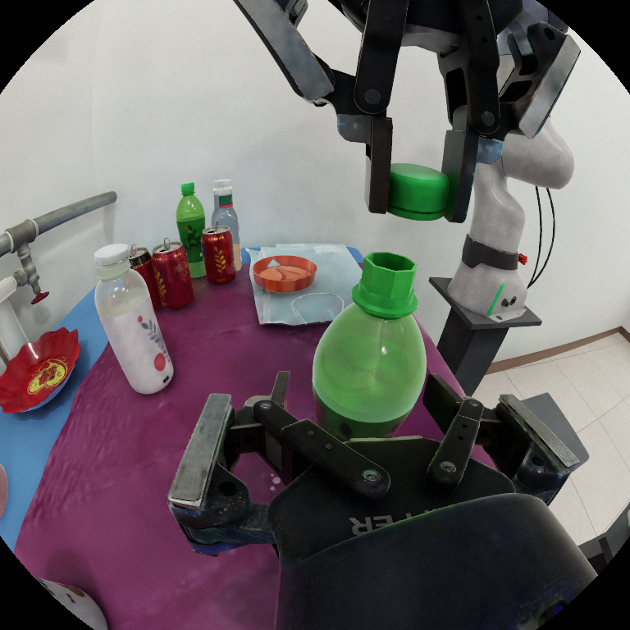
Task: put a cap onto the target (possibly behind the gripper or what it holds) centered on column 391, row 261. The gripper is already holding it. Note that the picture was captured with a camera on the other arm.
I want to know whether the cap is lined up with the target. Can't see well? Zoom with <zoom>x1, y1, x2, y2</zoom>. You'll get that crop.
<zoom>320, 130, 480, 290</zoom>
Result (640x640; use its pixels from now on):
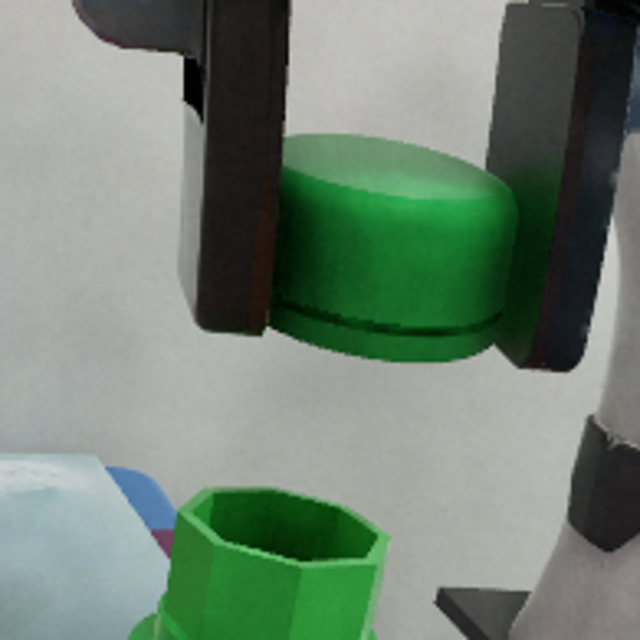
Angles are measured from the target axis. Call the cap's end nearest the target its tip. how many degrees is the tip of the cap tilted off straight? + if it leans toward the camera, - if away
-14°
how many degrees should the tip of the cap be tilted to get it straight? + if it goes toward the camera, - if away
+14°
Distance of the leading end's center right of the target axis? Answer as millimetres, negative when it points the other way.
4.9
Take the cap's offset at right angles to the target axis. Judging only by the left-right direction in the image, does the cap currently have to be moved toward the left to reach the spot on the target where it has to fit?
Yes
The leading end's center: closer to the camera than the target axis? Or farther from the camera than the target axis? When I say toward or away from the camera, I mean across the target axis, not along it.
Farther
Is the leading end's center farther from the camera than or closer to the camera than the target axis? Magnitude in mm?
Farther, 8.2 mm
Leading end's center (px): [366, 303]
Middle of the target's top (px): [286, 523]
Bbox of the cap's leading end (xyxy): [233, 255, 496, 363]
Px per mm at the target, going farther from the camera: 3.0
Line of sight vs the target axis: 70°
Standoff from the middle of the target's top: 24.7 mm
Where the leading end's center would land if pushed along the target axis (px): [332, 508]
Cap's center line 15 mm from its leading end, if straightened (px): [383, 171]
